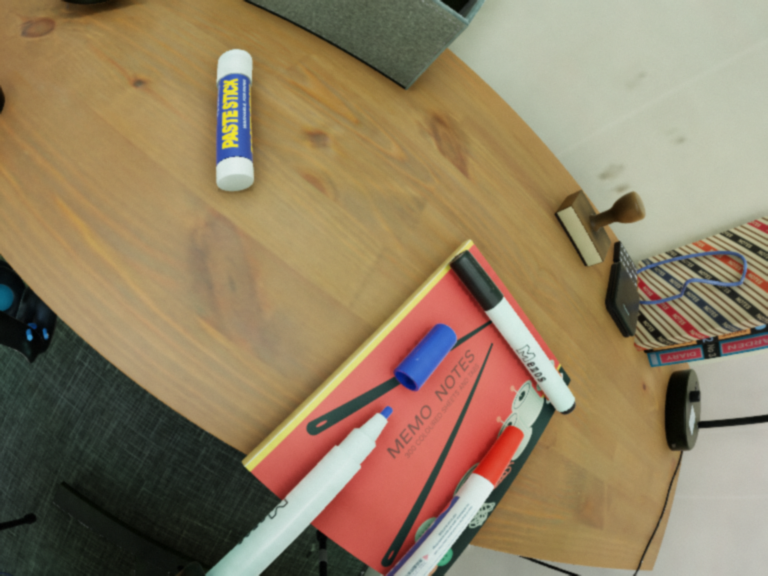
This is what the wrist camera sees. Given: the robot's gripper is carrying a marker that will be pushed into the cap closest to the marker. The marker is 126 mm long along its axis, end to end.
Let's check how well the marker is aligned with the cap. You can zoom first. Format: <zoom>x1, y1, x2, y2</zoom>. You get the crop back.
<zoom>330, 360, 440, 470</zoom>
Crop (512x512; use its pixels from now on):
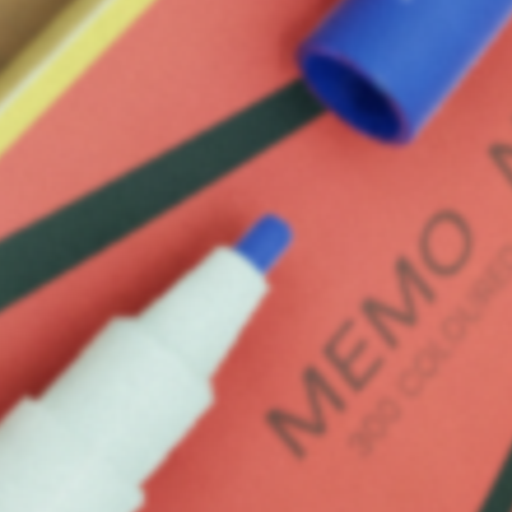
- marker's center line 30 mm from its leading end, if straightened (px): (72, 452)
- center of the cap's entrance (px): (352, 96)
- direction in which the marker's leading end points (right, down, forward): [0.62, -0.59, 0.51]

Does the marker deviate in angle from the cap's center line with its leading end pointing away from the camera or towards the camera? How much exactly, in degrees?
0°
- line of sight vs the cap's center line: 68°
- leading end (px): (281, 223)
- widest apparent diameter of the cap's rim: 120 px
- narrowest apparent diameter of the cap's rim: 45 px
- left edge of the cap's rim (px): (306, 57)
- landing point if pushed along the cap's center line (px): (379, 110)
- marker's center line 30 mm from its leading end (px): (76, 455)
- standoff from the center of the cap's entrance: 0.0155 m

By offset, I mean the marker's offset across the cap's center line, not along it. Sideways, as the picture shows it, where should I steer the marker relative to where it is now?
Further left

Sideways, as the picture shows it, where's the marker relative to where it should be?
Too far right
